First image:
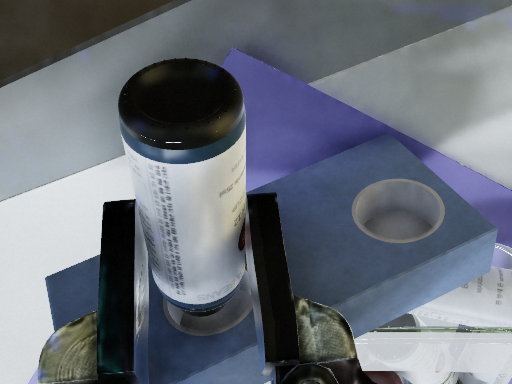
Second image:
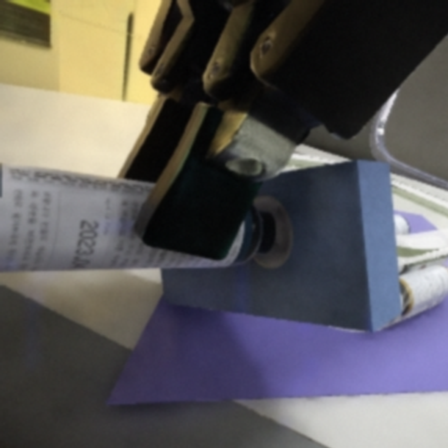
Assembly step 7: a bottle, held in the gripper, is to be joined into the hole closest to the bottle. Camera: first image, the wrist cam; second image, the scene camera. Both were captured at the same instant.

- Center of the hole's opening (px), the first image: (210, 293)
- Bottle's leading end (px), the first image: (201, 290)
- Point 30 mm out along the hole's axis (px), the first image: (183, 220)
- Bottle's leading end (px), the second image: (263, 232)
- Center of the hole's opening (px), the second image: (266, 232)
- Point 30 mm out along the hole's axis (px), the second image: (183, 244)
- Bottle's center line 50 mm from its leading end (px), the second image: (78, 221)
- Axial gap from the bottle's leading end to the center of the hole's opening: 3 mm
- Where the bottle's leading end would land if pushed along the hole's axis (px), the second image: (270, 231)
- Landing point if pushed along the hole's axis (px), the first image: (204, 297)

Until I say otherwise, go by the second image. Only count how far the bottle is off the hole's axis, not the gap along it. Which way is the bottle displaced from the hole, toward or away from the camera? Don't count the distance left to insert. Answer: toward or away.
toward

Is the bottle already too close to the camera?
Yes

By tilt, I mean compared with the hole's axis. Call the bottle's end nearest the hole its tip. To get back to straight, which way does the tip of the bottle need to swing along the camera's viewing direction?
Away from the camera

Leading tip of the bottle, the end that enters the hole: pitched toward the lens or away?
Toward the lens

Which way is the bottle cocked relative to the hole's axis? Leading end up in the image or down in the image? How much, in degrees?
Down, 11 degrees

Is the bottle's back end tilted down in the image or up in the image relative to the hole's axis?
Up
